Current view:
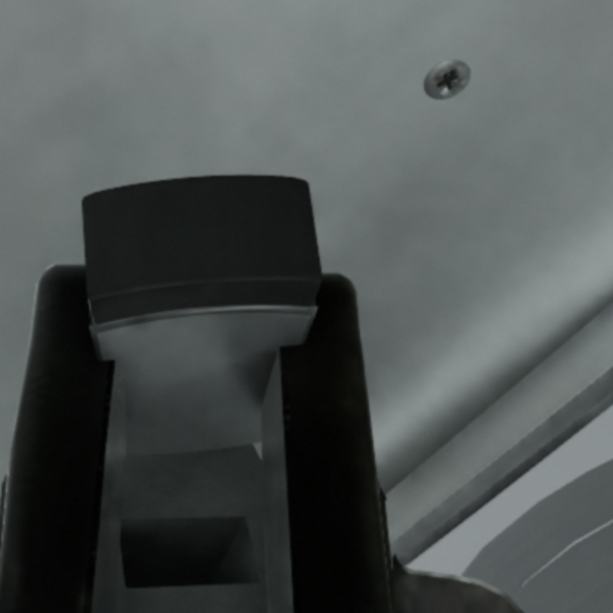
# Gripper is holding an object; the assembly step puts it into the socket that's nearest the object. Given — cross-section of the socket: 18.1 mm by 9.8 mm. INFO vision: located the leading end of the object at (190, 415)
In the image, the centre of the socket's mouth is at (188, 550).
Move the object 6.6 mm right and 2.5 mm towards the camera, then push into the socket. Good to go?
Not yet. Tilt the object's tail end 3.3 deg right and 26.6 deg away from the camera, pivoting on its leading end. Then make that move, and push it straight in.

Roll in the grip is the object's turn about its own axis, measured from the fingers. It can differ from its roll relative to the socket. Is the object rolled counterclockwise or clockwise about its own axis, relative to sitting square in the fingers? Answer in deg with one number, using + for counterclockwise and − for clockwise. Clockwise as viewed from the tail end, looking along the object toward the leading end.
6.7

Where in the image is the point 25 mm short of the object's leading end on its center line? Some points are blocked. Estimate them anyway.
(193, 354)

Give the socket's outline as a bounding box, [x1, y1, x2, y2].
[117, 516, 260, 588]

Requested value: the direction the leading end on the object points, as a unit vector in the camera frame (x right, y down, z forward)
[-0.04, 0.38, 0.93]

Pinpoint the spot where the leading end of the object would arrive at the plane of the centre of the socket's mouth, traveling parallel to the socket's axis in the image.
(149, 514)

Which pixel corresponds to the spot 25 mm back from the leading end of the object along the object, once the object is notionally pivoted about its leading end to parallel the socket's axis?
(248, 271)
